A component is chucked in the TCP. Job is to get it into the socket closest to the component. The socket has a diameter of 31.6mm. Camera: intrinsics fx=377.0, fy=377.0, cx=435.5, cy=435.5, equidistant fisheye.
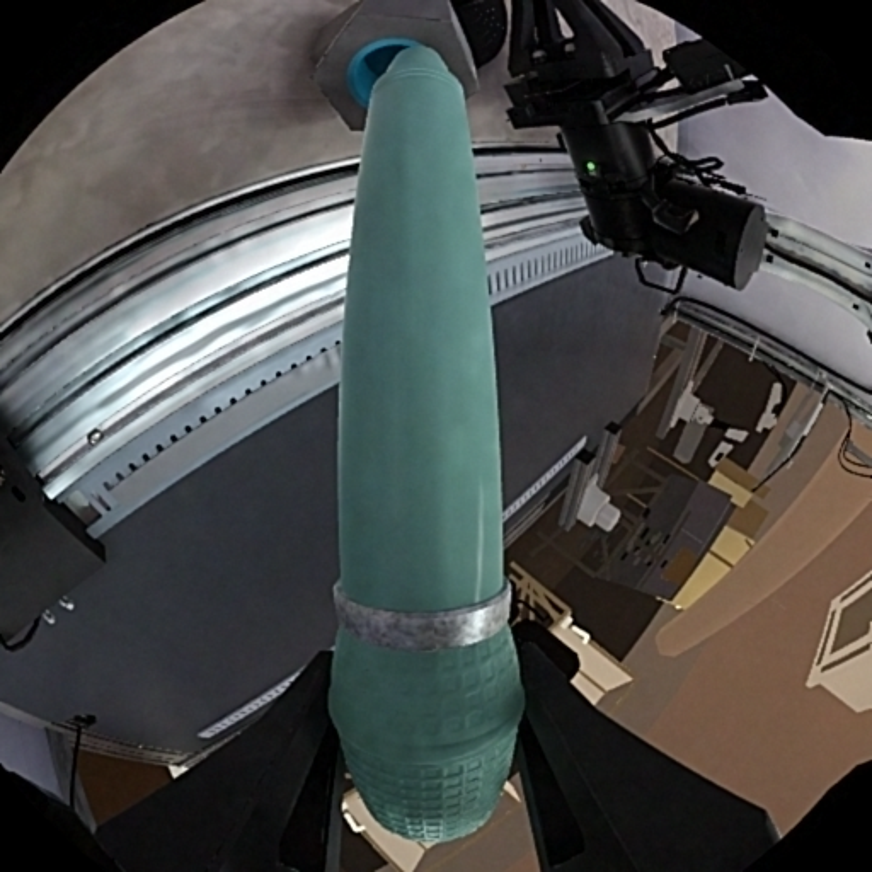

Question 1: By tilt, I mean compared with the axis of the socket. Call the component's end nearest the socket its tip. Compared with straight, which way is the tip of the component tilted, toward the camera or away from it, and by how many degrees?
Toward the camera, 7.3°

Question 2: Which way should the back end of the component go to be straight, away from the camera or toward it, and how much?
Toward the camera, 7.3 degrees.

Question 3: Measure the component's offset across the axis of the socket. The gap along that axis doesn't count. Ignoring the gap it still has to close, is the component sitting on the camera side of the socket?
Yes

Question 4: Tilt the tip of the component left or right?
Right

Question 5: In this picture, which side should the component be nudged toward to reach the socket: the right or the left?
It should be nudged toward the left.

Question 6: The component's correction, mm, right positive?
-7.4 mm
